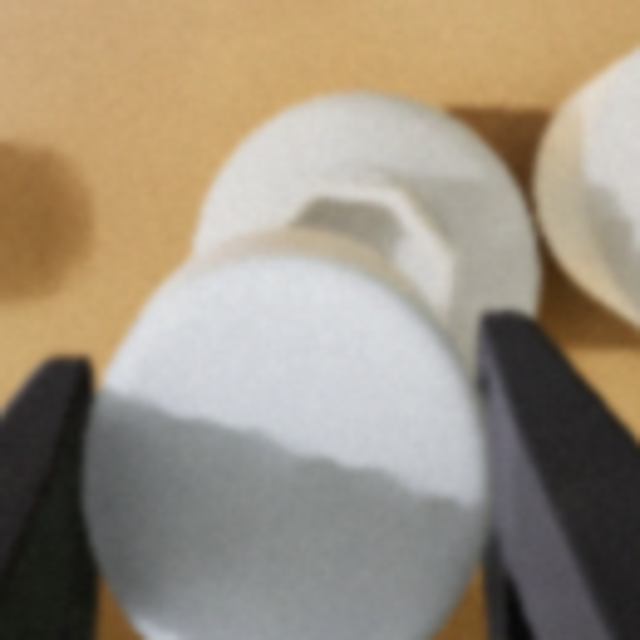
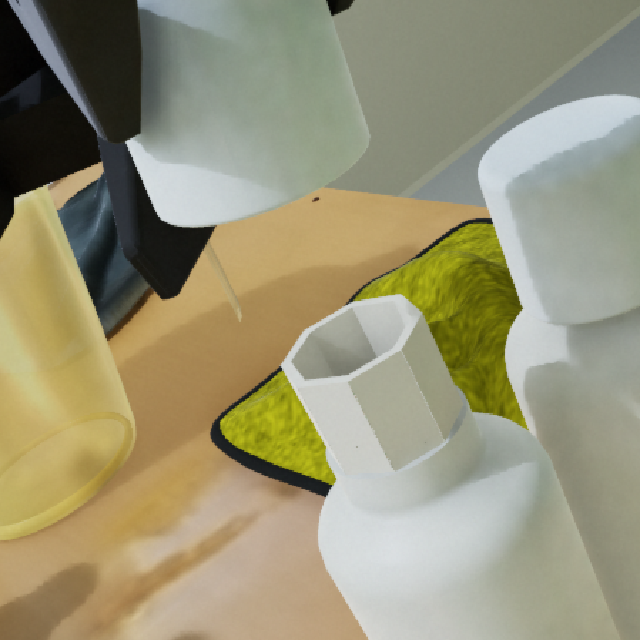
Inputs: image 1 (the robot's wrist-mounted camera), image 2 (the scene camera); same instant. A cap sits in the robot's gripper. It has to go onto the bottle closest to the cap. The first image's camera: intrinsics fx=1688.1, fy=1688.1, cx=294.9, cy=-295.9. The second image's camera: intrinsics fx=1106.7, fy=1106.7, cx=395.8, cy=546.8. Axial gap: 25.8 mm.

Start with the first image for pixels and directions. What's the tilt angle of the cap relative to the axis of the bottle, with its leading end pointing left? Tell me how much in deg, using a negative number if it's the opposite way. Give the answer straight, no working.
+6

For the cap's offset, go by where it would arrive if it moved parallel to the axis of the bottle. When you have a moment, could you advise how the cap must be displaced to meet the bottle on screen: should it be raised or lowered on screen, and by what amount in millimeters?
Raised, 5.5 mm

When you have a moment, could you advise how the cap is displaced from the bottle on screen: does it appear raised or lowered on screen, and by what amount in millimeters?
Lowered, 5.5 mm

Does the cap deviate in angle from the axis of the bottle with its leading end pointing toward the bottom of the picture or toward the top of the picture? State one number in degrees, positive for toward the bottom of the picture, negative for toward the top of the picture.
0

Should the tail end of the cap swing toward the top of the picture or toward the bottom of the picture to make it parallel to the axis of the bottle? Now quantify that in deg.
0°
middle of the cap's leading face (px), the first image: (288, 409)
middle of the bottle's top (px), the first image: (342, 294)
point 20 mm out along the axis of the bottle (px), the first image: (324, 319)
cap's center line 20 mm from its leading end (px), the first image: (288, 465)
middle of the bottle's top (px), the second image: (350, 338)
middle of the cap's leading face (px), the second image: (263, 174)
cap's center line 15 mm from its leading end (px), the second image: (211, 36)
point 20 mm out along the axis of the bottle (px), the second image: (283, 201)
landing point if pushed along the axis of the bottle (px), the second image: (355, 360)
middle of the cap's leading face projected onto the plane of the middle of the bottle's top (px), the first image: (319, 361)

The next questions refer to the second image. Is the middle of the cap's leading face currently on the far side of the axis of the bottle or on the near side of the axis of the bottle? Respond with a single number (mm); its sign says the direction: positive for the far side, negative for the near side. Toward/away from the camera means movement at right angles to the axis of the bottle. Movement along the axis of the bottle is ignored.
-5.9

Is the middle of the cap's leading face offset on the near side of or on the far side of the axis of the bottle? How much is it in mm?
near side, 5.9 mm
